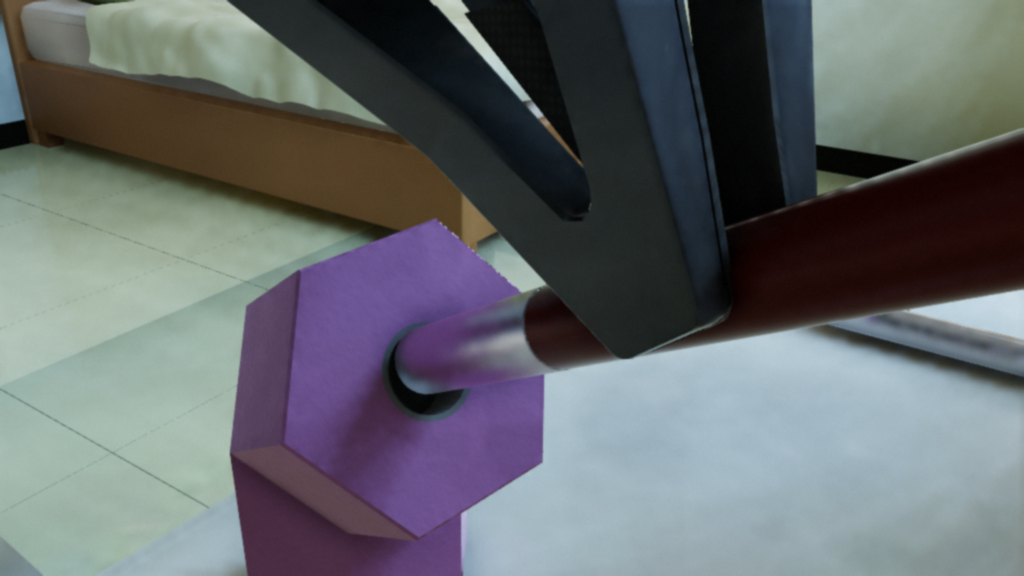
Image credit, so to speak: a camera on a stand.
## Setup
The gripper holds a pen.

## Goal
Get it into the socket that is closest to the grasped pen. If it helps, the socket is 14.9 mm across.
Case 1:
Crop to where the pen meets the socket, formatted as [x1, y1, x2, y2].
[360, 250, 590, 480]
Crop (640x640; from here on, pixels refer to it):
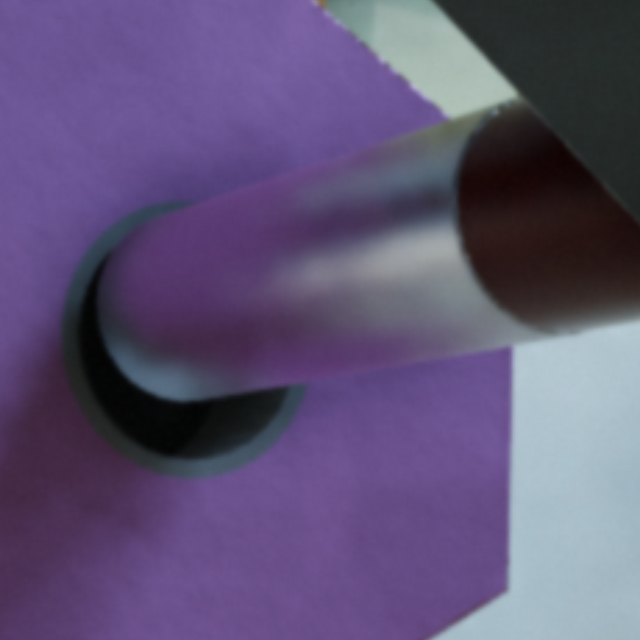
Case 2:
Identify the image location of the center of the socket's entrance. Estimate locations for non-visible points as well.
(190, 338)
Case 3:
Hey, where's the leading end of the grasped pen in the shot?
(179, 308)
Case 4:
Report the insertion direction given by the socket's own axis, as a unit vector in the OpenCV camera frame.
[-0.52, 0.20, 0.83]
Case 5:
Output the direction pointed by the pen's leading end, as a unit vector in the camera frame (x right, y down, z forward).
[-0.52, 0.18, 0.84]
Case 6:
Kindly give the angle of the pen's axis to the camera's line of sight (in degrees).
26
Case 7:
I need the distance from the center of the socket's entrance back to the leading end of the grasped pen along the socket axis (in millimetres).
0
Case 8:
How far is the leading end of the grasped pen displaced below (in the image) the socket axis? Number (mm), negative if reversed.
-2
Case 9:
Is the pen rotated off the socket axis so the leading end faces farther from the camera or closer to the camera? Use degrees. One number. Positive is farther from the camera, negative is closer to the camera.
0
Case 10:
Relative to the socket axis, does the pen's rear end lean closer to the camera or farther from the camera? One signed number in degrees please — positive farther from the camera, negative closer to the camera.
0
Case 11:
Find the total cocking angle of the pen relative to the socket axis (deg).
1
